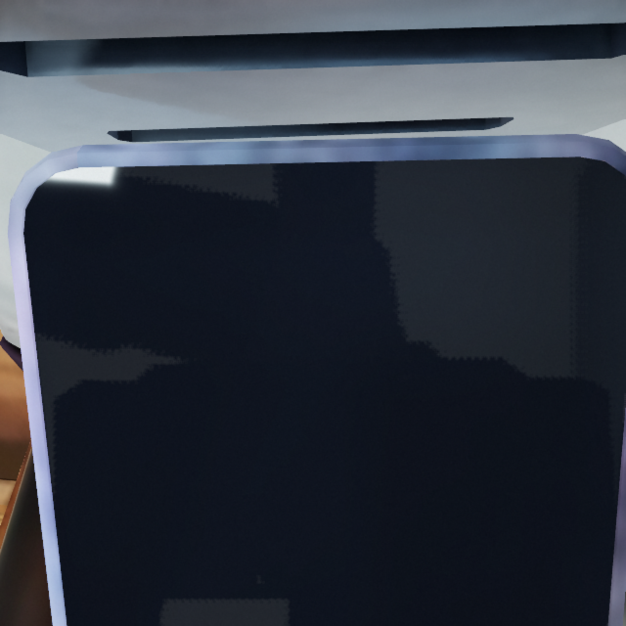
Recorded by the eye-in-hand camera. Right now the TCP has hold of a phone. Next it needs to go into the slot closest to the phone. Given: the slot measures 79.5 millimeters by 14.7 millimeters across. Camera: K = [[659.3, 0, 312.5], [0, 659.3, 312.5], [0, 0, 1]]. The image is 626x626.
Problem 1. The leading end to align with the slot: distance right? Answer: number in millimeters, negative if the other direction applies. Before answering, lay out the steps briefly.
Leading end at (327, 140), slot at (326, 51)
Gap along the axis ≈ 10.2 mm
Pushed straight in, it lands at (324, 53)
Its miss has a component of 2.3 px left
Scale that way ≈ 8.43 px/mm
Offset = 2.3 / 8.43 = 0.3 mm
Answer: +0.3
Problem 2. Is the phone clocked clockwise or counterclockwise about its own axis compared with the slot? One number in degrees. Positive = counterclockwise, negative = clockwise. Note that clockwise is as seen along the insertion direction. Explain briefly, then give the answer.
Across its leading end, its midline runs from (53, 147) to (606, 134)
Matched to the slot, that would run from (47, 146) to (599, 135)
So it's rolled about 3° counterclockwise
Answer: +3
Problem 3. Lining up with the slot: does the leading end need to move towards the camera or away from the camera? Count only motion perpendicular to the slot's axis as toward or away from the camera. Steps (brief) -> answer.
Leading end at (327, 140), slot at (326, 51)
Gap along the axis ≈ 10.2 mm
Pushed straight in, it lands at (324, 53)
Its miss has a component of 2.0 px away from the camera
Scale that way ≈ 2.38 px/mm
Offset = 2.0 / 2.38 = 0.8 mm
Answer: Towards
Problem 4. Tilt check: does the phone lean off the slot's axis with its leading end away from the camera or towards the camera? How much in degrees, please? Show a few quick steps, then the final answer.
Leading end at (327, 140)
50 mm back along its center line: (333, 518)
If it were straight, that would be at (341, 536)
The difference has a component of 15.6 px away from the camera
At about 3.27 px/mm, that's 15.6 / 3.27 = 4.8 mm
Its back end leans asin(4.8 / 50) = 6° that way, so its leading end points towards the camera
Answer: Towards, 6°
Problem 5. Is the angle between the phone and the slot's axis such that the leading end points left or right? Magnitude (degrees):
Right, 1°
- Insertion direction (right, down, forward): [-0.04, -0.99, -0.11]
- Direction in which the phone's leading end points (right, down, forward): [-0.02, -0.98, -0.20]
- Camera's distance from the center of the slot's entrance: 8.4 cm
